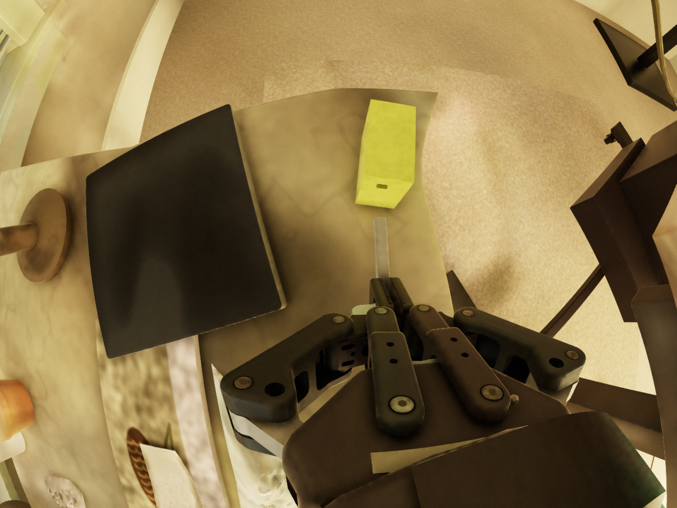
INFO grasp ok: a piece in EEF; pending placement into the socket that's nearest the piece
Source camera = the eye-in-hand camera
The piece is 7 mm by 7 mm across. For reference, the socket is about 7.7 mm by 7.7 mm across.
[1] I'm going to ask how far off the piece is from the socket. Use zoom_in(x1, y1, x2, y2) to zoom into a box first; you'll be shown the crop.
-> zoom_in(320, 140, 460, 280)
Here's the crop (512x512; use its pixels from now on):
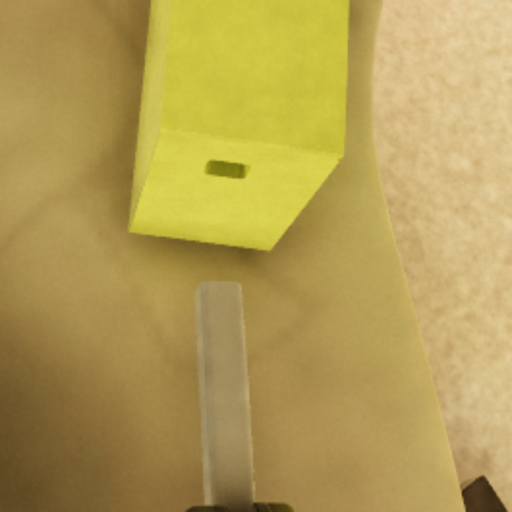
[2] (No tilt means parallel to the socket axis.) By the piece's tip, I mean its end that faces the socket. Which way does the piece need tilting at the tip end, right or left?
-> Right
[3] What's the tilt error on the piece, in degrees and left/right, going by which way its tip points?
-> 8° left
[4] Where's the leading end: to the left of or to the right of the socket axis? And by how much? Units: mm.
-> 0.1 mm right
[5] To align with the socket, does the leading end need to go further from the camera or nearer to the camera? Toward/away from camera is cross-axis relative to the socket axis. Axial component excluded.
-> Further
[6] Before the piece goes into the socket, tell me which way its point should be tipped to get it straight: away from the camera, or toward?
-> Toward
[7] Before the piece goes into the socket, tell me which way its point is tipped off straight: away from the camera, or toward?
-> Away
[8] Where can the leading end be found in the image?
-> (217, 289)
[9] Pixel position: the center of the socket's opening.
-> (226, 169)
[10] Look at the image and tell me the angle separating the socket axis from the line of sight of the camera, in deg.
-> 69
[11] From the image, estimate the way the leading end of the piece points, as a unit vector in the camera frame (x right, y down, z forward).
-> [-0.01, -0.95, 0.30]
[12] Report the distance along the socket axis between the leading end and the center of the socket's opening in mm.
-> 23.1 mm
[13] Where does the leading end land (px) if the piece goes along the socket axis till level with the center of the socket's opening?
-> (227, 160)
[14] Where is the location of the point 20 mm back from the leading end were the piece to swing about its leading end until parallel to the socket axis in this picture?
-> (206, 408)
